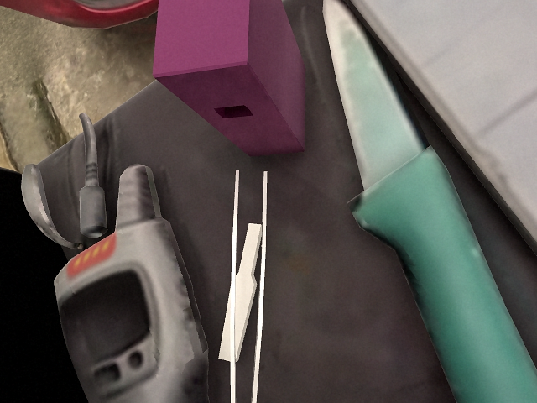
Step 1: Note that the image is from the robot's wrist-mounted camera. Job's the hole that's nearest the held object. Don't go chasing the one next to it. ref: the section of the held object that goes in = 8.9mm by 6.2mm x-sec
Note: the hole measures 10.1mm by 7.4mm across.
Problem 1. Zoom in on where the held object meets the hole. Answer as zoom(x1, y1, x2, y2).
zoom(160, 50, 360, 250)
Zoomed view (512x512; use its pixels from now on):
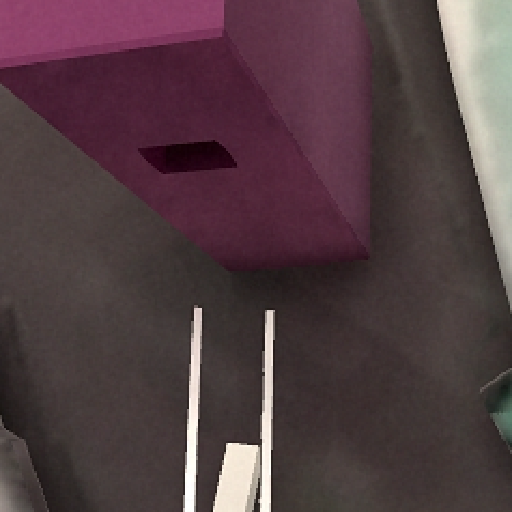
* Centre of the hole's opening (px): (188, 158)
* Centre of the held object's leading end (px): (234, 310)
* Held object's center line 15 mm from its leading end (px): (229, 437)
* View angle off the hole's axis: 67 degrees
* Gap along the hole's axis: 17.6 mm
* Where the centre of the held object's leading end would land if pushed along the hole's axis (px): (239, 161)
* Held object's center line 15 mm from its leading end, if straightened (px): (229, 444)

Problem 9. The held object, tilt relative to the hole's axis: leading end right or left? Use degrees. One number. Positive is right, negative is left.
0

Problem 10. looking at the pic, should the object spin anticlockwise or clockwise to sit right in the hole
anticlockwise

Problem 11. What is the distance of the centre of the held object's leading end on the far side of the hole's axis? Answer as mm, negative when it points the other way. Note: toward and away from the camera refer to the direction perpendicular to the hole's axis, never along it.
0.2

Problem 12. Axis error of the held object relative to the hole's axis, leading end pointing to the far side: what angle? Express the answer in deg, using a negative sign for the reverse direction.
14
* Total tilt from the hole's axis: 14 degrees
